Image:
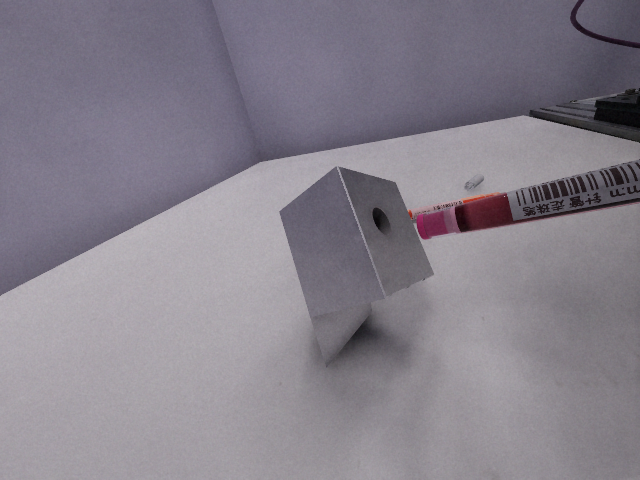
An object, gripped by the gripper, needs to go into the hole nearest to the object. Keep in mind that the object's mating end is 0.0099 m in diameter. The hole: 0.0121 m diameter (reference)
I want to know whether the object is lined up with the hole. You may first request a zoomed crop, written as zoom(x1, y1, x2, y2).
zoom(330, 80, 570, 320)
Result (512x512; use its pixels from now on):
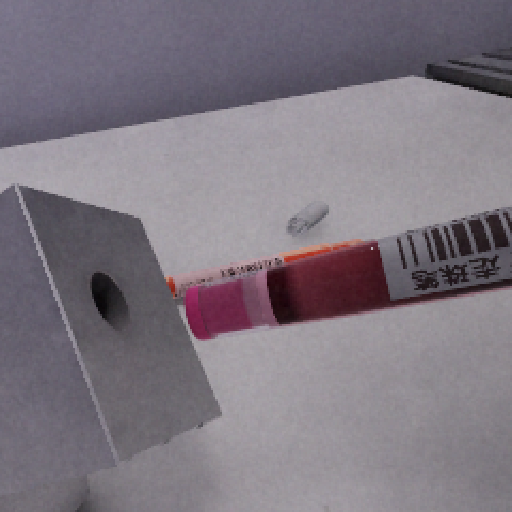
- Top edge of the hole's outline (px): x=96, y=272
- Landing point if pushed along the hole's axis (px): x=138, y=338
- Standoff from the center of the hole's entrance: 11.1 mm
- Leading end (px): x=193, y=314

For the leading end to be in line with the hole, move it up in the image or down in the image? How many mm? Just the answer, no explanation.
Up, 8.5 mm

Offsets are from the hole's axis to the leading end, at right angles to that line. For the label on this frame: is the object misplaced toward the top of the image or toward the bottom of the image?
Bottom

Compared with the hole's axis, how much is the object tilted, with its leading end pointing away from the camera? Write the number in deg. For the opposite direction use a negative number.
-2

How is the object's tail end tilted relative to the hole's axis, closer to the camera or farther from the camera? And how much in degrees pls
Farther, 2°

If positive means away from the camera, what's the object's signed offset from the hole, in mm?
+3.6 mm
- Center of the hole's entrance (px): x=110, y=301
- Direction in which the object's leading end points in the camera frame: [-0.76, 0.18, 0.63]
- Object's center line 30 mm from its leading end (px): x=412, y=268
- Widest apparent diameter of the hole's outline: 65 px
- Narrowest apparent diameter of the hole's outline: 29 px
